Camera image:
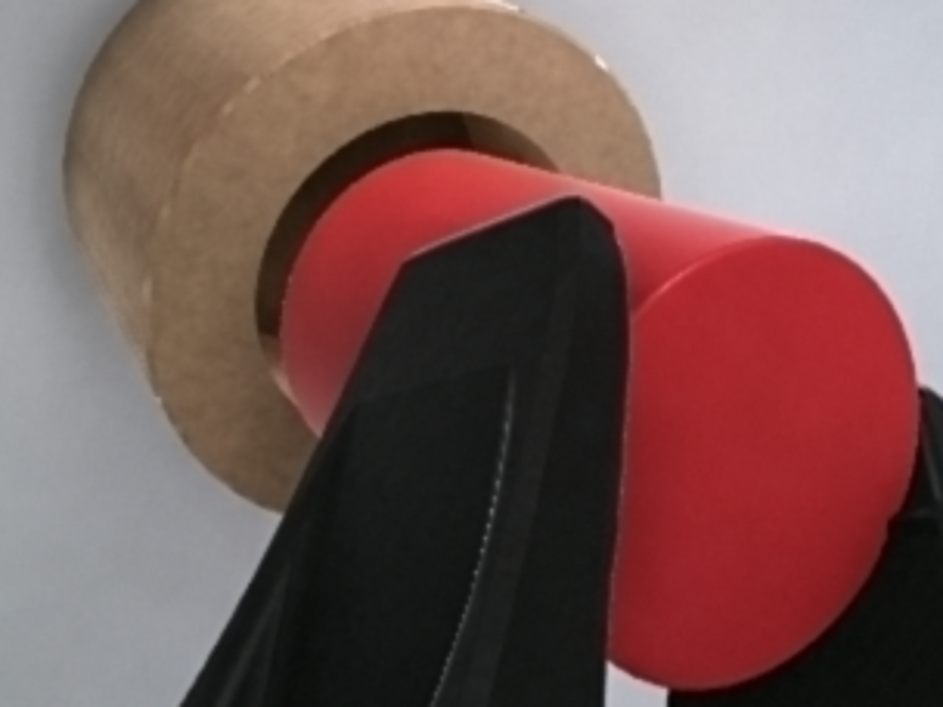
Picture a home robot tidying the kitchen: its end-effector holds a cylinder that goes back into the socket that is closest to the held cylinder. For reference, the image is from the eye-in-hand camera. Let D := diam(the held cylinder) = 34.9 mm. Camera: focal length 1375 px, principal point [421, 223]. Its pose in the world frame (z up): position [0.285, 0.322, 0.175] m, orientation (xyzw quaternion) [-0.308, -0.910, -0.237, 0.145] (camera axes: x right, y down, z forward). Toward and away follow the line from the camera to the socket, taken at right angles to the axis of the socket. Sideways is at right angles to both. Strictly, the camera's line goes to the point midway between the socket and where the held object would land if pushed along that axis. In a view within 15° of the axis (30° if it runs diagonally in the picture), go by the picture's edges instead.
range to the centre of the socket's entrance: 15.7 cm
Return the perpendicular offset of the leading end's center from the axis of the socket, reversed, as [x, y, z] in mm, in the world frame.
[-2.7, 4.5, 0.0]
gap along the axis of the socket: 12.6 mm
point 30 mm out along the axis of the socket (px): [554, 400]
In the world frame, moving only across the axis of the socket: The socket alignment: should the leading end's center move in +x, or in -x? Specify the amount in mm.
-x, 2.7 mm
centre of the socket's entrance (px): [425, 282]
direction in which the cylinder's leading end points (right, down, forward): [-0.47, -0.18, 0.86]
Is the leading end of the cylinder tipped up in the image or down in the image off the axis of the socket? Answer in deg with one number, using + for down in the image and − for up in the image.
9
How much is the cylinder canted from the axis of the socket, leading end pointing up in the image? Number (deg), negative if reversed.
-9
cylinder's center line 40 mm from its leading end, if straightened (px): [642, 514]
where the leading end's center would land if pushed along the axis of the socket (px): [387, 269]
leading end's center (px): [434, 314]
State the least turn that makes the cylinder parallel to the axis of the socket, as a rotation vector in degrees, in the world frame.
[-5, 9, 0]
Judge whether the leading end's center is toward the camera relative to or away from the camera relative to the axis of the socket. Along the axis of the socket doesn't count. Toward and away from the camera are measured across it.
toward
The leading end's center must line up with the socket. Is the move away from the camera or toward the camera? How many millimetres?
away, 4.9 mm
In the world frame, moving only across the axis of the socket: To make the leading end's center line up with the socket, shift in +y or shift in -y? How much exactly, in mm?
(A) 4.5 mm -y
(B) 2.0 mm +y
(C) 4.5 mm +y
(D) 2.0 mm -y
C
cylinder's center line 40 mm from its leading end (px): [676, 432]
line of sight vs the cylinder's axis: 32°
